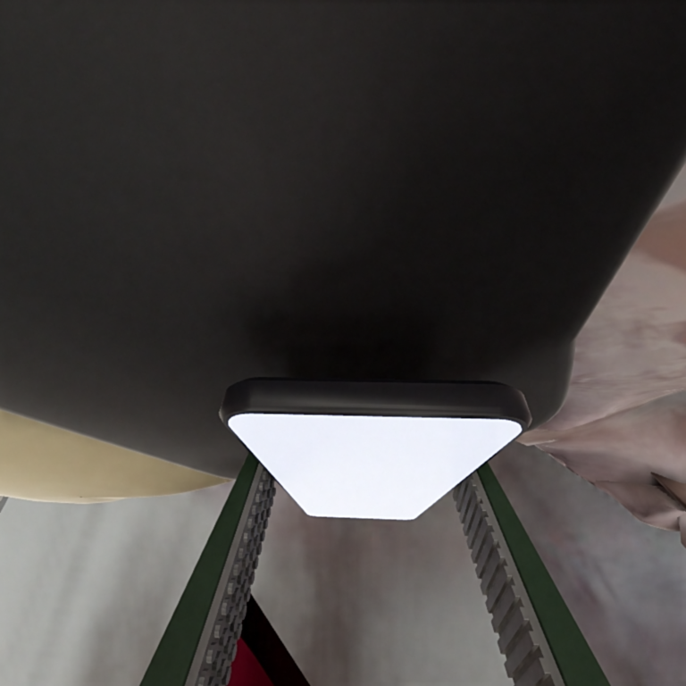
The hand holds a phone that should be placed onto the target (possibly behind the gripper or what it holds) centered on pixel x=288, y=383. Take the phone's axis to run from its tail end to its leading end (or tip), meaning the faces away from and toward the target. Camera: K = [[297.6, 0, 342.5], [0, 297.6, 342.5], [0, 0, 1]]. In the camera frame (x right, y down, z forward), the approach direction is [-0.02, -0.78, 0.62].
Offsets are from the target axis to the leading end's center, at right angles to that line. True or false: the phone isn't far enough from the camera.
False
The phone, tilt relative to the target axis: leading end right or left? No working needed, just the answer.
right
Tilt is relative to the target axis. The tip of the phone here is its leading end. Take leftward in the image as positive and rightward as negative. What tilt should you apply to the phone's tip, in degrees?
3°
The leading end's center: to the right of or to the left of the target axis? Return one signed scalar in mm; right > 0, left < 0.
34.7
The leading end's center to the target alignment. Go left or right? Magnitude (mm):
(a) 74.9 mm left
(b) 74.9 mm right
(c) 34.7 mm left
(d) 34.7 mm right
c
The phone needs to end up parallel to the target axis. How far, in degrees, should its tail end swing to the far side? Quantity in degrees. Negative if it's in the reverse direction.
-2
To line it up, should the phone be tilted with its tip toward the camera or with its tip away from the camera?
Tilt it 2° with its tip away from the camera.
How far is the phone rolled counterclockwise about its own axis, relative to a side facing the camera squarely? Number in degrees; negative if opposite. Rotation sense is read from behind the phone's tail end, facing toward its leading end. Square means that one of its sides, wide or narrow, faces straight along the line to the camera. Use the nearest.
-1
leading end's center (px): [363, 470]
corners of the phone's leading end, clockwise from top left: [217, 372], [534, 377], [413, 504], [308, 500]
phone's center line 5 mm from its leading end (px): [363, 483]
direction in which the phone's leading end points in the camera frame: [0.04, -0.80, 0.60]
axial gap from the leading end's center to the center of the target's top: 36.4 mm
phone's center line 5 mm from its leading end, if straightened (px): [364, 483]
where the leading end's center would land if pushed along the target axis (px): [358, 396]
